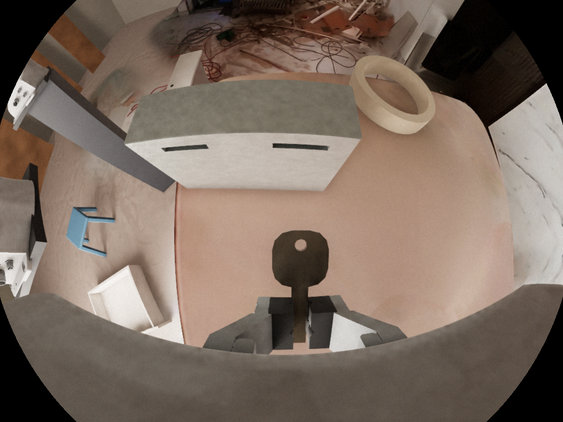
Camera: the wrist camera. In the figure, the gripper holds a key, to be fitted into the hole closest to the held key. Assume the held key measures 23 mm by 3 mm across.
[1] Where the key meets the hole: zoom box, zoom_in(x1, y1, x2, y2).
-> zoom_in(190, 90, 490, 390)
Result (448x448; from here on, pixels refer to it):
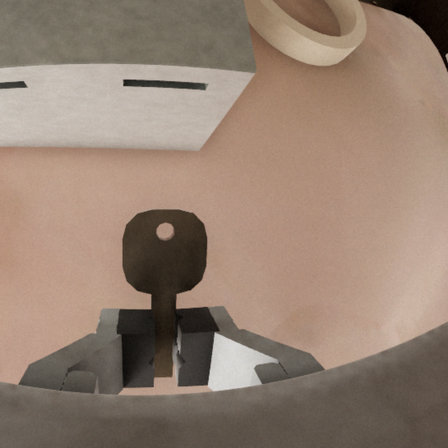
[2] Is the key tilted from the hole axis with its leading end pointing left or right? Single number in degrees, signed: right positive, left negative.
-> -1
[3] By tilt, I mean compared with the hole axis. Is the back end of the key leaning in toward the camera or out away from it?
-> away
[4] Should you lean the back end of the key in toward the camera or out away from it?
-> toward
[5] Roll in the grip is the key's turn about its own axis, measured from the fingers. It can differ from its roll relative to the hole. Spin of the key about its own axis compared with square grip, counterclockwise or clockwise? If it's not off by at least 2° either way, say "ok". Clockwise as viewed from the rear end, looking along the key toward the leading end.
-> ok
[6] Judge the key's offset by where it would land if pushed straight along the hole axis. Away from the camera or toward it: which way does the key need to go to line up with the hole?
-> toward
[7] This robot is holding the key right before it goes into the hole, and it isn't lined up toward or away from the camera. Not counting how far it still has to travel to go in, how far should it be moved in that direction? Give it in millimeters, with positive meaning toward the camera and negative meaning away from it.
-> +4 mm
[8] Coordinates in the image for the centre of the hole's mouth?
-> [165, 84]
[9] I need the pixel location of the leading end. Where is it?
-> [165, 208]
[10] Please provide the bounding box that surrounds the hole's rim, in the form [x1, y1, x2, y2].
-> [122, 79, 208, 90]
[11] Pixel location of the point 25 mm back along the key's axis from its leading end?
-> [163, 295]
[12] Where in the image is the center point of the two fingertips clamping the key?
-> [162, 327]
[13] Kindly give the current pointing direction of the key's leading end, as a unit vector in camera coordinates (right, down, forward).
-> [0.00, -1.00, -0.01]
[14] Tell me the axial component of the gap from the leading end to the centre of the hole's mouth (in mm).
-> 35
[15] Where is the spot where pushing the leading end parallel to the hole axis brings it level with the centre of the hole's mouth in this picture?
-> [166, 91]
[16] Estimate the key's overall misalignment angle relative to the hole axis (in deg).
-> 11
